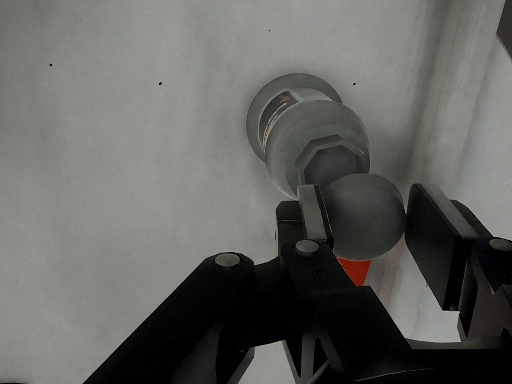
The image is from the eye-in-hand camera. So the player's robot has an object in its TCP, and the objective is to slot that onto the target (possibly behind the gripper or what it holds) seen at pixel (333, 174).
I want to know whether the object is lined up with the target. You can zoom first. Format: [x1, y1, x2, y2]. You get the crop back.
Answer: [280, 130, 480, 330]
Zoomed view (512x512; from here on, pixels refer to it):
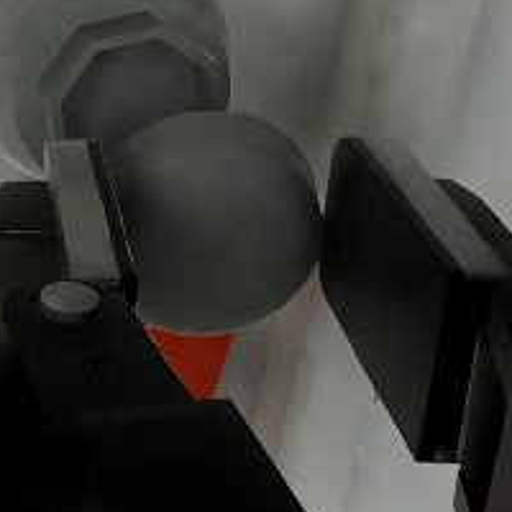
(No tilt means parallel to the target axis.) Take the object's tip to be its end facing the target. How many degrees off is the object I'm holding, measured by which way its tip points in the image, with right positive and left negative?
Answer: 6°
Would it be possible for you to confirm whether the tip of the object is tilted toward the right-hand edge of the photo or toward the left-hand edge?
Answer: It is tilted toward the right-hand edge.
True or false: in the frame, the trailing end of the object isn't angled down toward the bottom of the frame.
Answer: False
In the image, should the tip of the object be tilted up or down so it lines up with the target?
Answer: down
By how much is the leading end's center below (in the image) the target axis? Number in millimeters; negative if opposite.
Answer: +10.8
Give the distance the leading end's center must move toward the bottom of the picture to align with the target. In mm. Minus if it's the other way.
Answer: -10.8
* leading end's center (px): [199, 211]
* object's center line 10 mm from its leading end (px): [213, 258]
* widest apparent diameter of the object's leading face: 236 px
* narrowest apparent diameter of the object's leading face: 188 px
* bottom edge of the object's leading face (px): [187, 303]
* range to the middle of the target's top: 17.8 cm
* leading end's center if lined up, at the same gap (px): [152, 134]
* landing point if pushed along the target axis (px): [182, 189]
